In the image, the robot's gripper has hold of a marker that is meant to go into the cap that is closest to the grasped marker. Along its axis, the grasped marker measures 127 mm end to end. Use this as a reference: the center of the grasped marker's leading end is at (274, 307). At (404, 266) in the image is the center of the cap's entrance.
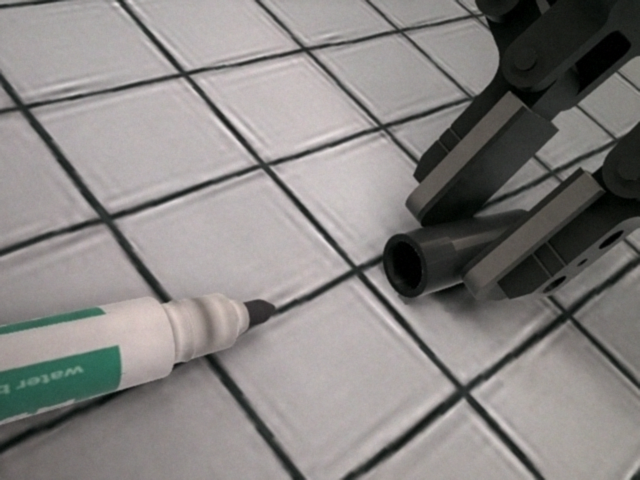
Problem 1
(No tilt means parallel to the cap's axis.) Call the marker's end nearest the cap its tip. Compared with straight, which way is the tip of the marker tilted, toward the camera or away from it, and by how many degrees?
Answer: Away from the camera, 3°

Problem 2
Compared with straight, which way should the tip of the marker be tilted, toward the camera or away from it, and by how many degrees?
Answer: Toward the camera, 3°

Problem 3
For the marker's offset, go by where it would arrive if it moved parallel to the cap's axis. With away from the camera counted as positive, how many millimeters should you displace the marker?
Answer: 4.2 mm

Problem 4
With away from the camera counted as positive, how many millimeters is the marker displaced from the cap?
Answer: -4.2 mm

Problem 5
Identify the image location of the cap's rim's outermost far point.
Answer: (388, 270)

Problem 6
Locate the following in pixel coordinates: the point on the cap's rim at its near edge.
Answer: (420, 261)
